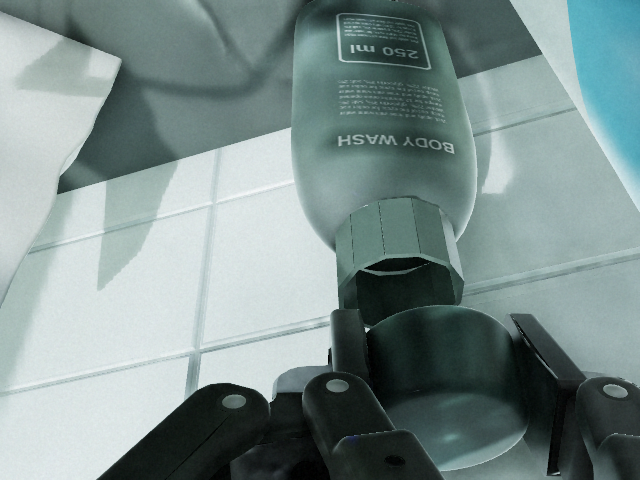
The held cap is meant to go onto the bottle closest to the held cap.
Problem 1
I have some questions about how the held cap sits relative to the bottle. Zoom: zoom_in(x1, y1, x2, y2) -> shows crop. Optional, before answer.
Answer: zoom_in(280, 200, 560, 480)
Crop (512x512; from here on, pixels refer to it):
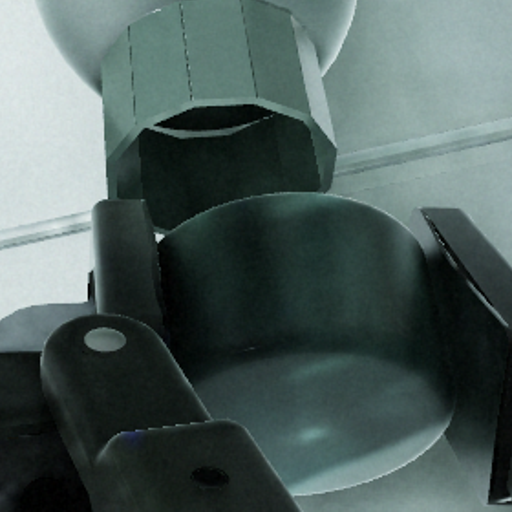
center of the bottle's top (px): (220,174)
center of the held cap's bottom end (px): (279,272)
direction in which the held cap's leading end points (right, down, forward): [0.00, -0.68, 0.74]
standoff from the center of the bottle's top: 0.0156 m
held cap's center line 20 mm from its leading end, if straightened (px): (303,409)
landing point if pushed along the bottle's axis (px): (263,181)
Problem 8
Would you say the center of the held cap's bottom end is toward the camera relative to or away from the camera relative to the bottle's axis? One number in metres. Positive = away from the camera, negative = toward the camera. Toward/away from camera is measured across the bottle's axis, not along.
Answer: 0.0029
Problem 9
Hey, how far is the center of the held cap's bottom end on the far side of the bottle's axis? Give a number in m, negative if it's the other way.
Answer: 0.0029
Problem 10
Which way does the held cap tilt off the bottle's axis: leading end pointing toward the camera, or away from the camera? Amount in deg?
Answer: away, 4 degrees
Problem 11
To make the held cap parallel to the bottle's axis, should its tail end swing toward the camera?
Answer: no
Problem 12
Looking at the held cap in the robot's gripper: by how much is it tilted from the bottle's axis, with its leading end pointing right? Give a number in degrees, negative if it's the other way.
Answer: 1
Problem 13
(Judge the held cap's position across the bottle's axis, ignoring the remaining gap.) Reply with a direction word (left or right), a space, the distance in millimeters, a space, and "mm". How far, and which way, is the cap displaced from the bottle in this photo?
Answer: right 5.9 mm
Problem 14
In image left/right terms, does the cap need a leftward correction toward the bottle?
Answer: Yes
